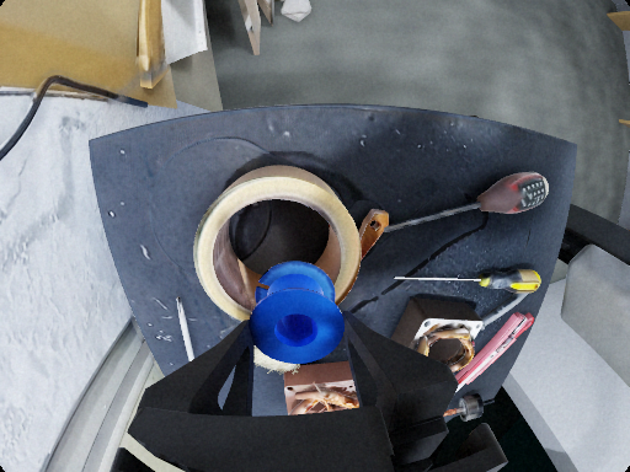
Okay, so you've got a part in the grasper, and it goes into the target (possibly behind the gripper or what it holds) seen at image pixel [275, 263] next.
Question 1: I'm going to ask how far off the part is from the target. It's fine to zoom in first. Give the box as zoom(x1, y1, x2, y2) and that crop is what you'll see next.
zoom(130, 130, 430, 430)
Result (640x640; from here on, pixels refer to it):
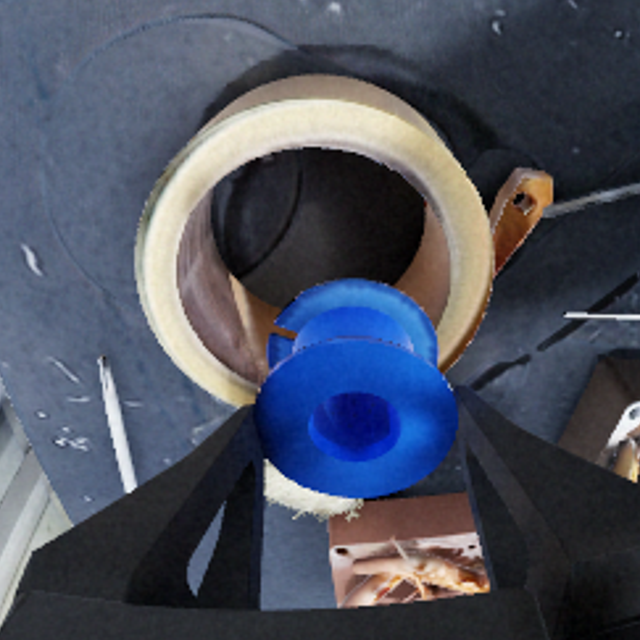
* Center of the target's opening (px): [311, 284]
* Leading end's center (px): [352, 355]
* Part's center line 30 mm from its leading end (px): [354, 418]
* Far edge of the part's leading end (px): [351, 421]
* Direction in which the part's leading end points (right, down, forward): [-0.08, -0.33, 0.94]
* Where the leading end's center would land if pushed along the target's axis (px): [352, 348]
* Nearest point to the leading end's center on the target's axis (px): [310, 291]
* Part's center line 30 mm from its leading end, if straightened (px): [356, 422]
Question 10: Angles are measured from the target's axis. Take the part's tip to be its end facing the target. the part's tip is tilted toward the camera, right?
no
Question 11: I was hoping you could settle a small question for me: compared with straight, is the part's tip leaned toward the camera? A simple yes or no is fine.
No
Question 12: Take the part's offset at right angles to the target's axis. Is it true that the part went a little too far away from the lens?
Yes
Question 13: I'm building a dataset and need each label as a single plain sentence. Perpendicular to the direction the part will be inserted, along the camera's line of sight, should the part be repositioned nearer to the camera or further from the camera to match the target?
It should be repositioned nearer to the camera.
